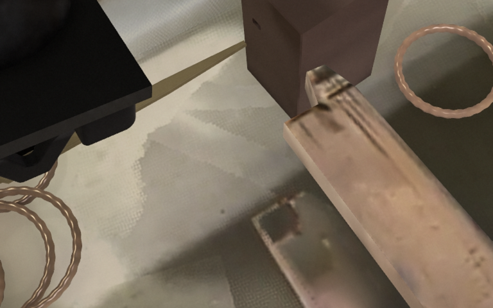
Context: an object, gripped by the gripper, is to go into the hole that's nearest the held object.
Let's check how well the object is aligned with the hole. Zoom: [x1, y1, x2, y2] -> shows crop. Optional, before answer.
[180, 0, 280, 100]
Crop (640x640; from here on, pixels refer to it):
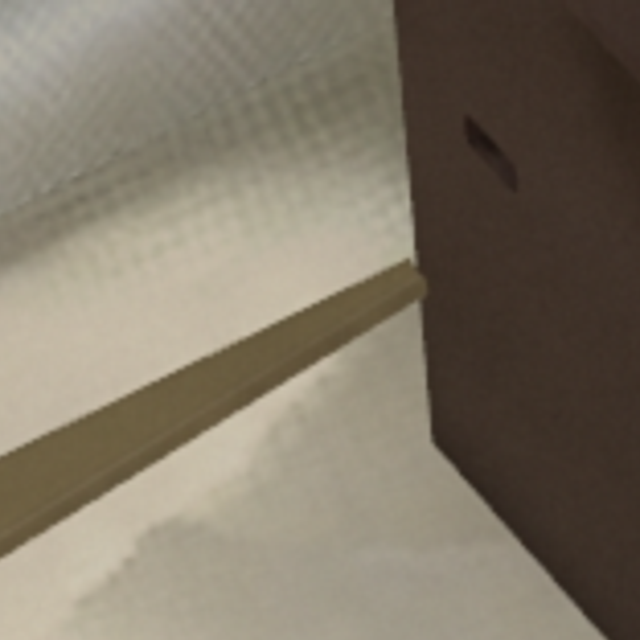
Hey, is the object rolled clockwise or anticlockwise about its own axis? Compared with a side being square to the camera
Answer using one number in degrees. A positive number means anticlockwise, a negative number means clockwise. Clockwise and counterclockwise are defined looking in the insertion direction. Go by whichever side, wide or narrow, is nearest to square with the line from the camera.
+33
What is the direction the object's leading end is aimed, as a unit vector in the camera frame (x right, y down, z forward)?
[0.85, -0.50, 0.19]
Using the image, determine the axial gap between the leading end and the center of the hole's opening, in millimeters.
9.1
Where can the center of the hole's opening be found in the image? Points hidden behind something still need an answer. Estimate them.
[491, 154]
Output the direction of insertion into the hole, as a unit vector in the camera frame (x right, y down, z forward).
[0.81, -0.55, 0.21]
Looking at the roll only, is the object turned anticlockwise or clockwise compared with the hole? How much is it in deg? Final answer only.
1 deg anticlockwise
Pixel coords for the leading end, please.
[418, 275]
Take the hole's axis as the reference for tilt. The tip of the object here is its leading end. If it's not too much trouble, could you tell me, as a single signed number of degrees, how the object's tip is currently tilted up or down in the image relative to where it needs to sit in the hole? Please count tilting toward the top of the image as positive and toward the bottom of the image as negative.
-4°
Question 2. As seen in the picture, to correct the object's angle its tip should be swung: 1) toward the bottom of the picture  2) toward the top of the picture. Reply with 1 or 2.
2
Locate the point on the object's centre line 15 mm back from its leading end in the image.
[238, 374]
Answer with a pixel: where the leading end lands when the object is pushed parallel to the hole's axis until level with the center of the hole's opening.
[520, 210]
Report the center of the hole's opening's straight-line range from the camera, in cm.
29.8 cm
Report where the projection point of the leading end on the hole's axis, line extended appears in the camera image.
[388, 219]
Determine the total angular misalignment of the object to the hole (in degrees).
4
